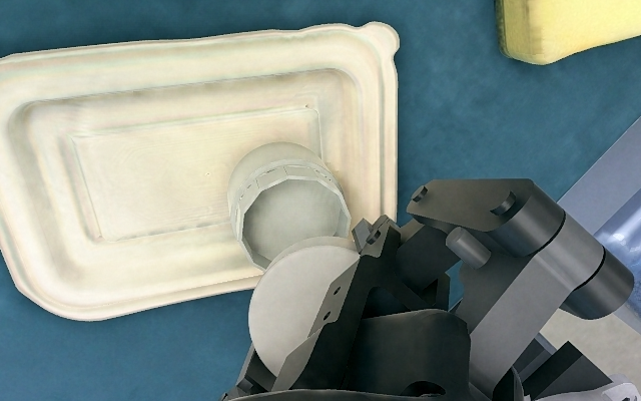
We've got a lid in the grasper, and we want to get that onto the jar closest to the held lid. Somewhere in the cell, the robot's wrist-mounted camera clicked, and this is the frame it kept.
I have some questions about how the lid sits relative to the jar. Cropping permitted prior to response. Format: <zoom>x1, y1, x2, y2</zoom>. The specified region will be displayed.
<zoom>100, 31, 470, 401</zoom>
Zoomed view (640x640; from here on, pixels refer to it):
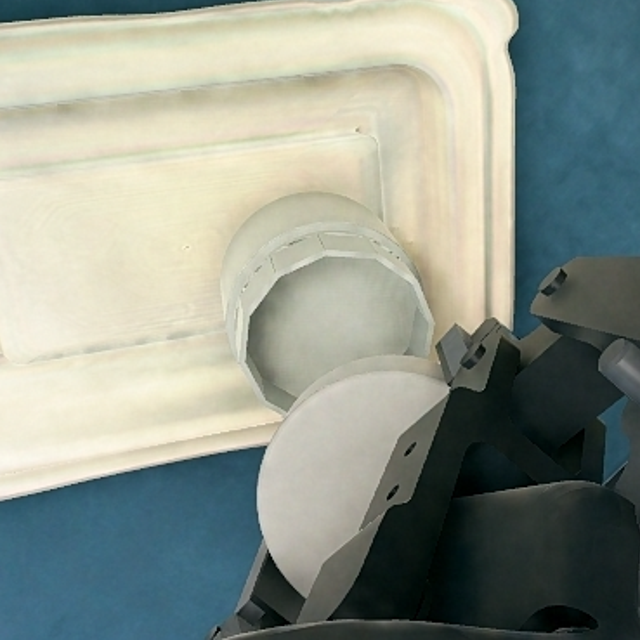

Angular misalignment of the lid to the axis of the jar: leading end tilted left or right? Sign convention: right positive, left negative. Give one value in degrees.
10

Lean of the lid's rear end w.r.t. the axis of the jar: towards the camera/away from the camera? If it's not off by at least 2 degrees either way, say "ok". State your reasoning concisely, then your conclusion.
Leading end at (394,475)
10 mm back along its center line: (392,493)
If it were straight, that would be at (406,504)
The difference has a component of 13.1 px towards the camera
At about 3.88 px/mm, that's 13.1 / 3.88 = 3.4 mm
Its rear end leans asin(3.4 / 10) = 20° that way, so its leading end points away from the camera
Answer: towards

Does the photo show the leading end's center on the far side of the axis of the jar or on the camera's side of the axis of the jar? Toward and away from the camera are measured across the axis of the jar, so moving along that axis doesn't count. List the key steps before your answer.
Leading end at (394,475), jar at (339,343)
Gap along the axis ≈ 29.5 mm
Pushed straight on, it lands at (366,406)
Its miss has a component of 69.3 px away from the camera
Scale that way ≈ 3.55 px/mm
Offset = 69.3 / 3.55 = 19.5 mm
Answer: far side
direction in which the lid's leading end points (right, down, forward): [0.06, -0.13, 0.99]
